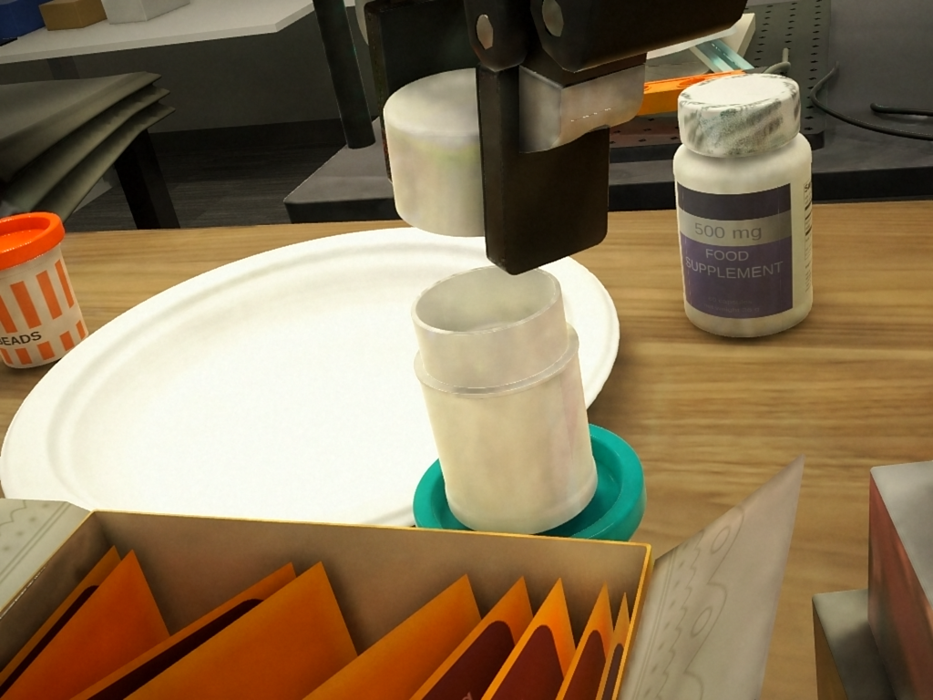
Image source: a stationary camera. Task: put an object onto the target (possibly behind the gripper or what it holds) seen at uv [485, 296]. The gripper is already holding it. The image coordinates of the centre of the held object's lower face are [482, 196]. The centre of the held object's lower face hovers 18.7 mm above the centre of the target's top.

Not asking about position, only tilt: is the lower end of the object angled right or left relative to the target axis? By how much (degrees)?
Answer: Left, 5°
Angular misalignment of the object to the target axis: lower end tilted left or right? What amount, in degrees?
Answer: Left, 5°
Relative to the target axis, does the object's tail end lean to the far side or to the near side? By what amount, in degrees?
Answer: Near side, 6°
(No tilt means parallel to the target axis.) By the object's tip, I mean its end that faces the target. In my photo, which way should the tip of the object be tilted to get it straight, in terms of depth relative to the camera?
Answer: Toward the camera
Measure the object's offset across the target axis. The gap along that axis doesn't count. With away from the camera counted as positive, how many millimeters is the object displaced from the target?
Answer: 4.1 mm
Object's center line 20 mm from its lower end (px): [473, 95]
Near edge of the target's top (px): [491, 332]
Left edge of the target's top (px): [409, 310]
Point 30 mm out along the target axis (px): [457, 149]
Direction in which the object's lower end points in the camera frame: [0.09, 0.82, 0.57]
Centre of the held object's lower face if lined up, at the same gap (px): [468, 207]
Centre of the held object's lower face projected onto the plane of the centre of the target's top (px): [497, 284]
